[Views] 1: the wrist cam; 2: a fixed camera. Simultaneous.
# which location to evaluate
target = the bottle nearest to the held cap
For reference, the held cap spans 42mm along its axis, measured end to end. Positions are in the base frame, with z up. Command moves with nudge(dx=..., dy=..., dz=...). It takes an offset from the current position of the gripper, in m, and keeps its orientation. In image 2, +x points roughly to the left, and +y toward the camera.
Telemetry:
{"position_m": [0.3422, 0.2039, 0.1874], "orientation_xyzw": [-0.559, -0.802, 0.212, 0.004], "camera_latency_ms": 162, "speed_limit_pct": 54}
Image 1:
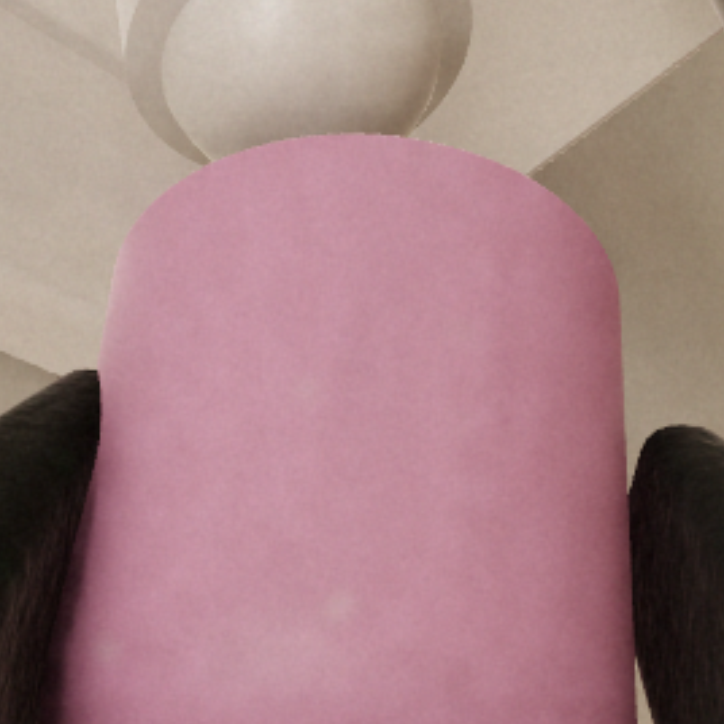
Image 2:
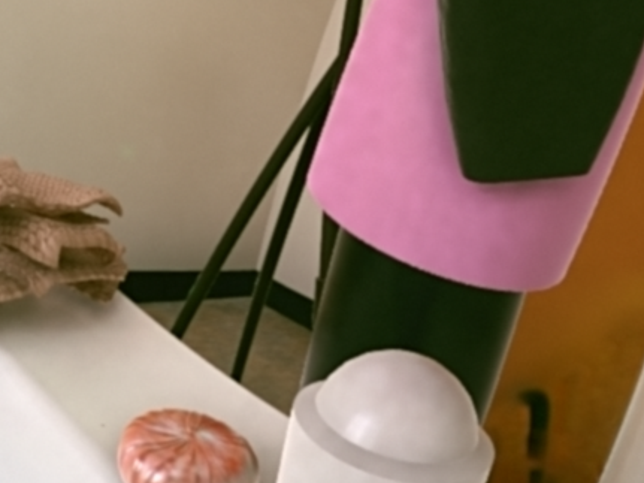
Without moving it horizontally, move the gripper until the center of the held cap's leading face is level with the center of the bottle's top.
nudge(dx=0.0000, dy=0.0000, dz=-0.0205)
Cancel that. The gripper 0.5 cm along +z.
nudge(dx=0.0000, dy=0.0000, dz=0.0050)
